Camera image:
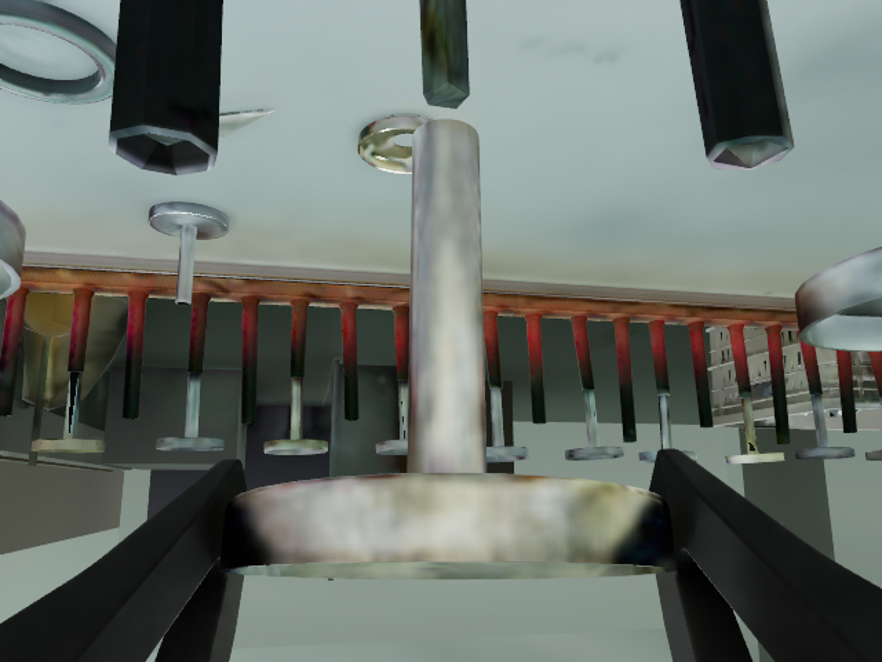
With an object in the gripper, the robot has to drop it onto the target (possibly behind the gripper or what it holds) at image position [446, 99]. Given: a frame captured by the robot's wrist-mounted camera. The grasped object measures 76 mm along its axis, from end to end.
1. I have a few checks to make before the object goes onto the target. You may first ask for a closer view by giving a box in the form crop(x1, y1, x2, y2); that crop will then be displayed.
crop(300, 30, 630, 360)
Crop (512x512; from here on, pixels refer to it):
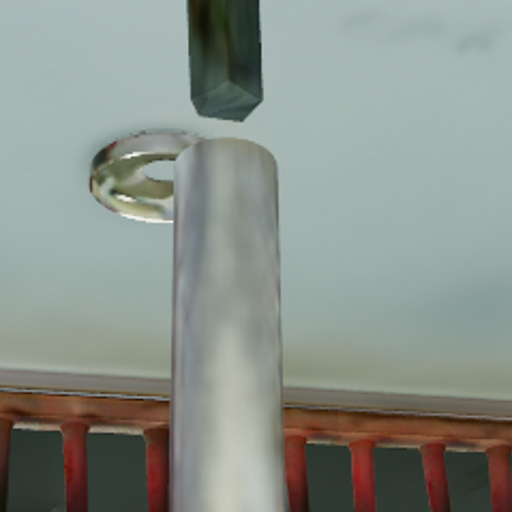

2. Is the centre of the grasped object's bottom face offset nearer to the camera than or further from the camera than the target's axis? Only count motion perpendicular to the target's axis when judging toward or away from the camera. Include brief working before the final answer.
Leading end at (225, 169), target at (226, 107)
Gap along the axis ≈ 9.5 mm
Pushed straight on, it lands at (225, 98)
Its miss has a component of 9.4 px nearer to the camera
Scale that way ≈ 4.36 px/mm
Offset = 9.4 / 4.36 = 2.2 mm
So: nearer

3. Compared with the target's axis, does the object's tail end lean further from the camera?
no

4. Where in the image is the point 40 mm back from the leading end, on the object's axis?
(226, 486)

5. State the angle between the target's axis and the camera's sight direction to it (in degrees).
60°

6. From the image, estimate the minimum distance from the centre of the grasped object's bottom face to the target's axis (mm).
2.2 mm
